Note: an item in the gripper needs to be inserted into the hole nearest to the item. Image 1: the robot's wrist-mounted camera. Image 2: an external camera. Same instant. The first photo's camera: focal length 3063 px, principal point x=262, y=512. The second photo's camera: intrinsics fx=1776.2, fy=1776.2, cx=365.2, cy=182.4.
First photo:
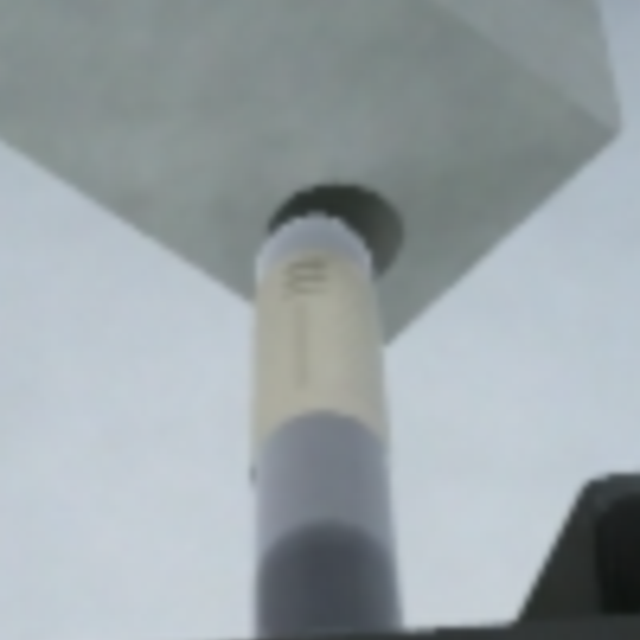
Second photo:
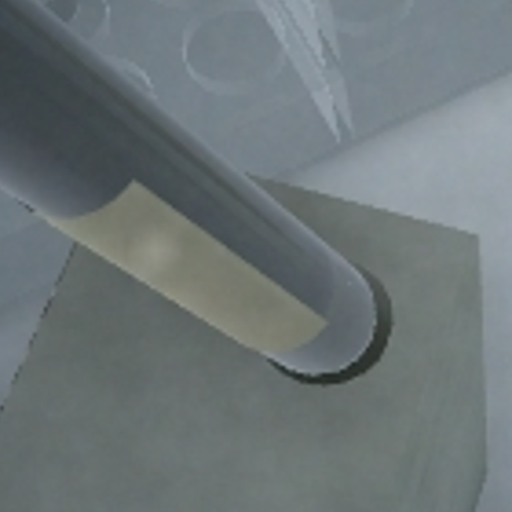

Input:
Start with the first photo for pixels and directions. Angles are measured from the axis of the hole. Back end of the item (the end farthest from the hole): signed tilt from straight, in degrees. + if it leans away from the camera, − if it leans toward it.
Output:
-17°

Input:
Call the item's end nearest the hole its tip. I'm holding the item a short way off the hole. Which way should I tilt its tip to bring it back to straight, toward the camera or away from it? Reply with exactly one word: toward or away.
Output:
toward

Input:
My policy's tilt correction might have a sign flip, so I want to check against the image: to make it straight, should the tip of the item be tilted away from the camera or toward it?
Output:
The tip should be tilted toward the camera.

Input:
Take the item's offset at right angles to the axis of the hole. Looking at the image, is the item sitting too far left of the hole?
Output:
Yes
